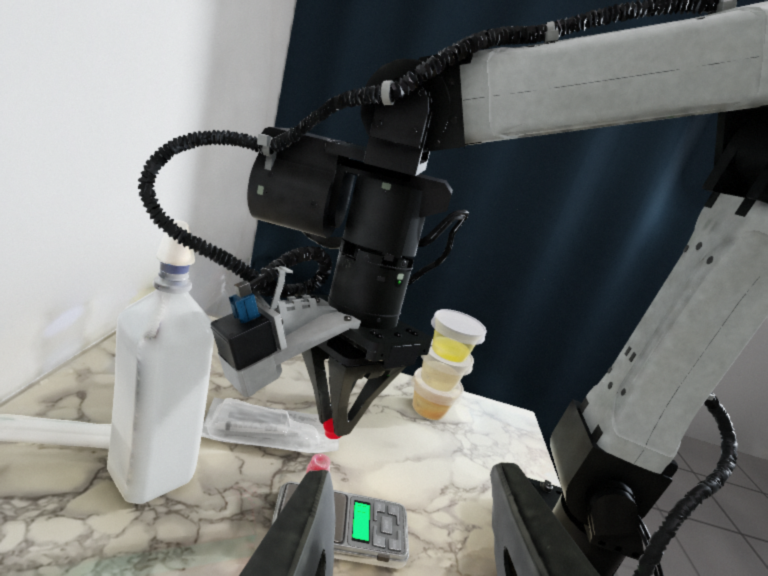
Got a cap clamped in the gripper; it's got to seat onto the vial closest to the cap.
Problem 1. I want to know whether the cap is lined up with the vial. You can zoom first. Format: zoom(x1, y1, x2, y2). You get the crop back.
zoom(270, 400, 370, 500)
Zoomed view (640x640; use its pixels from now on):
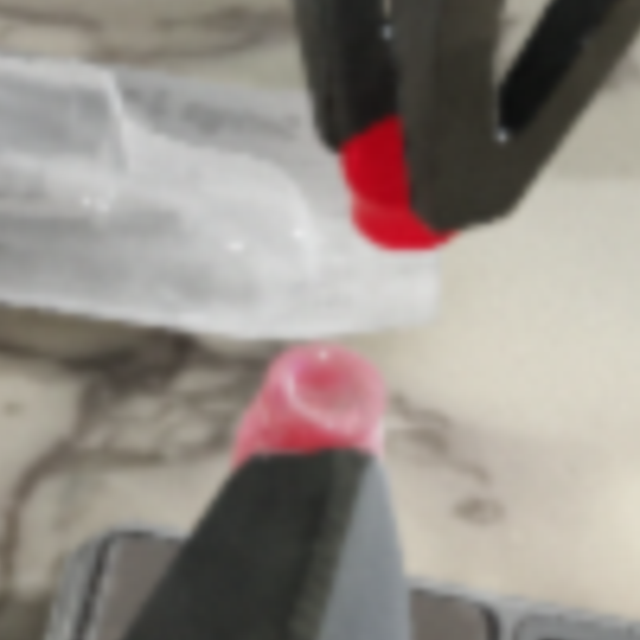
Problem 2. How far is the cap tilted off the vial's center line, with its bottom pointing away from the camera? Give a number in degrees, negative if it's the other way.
+4
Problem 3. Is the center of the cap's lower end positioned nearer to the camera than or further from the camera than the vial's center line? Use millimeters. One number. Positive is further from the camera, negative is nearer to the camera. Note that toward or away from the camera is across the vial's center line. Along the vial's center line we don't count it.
+12.8
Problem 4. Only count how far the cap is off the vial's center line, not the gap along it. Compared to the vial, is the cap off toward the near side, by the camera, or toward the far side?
Toward the far side, 12.8 mm.
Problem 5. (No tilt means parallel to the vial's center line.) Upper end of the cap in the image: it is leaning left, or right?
left
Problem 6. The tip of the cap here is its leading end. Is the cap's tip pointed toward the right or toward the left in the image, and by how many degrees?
Toward the right, 13°
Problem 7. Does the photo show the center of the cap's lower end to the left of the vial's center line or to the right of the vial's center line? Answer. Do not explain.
right
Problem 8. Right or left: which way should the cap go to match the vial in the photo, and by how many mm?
Left, 4.3 mm
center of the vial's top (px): [327, 384]
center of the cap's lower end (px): [412, 209]
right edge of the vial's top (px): [386, 400]
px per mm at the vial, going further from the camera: 5.6
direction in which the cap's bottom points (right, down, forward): [-0.04, 0.92, 0.40]
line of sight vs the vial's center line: 48°
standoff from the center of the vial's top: 19.5 mm
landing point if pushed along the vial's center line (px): [378, 325]
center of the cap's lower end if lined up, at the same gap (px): [361, 265]
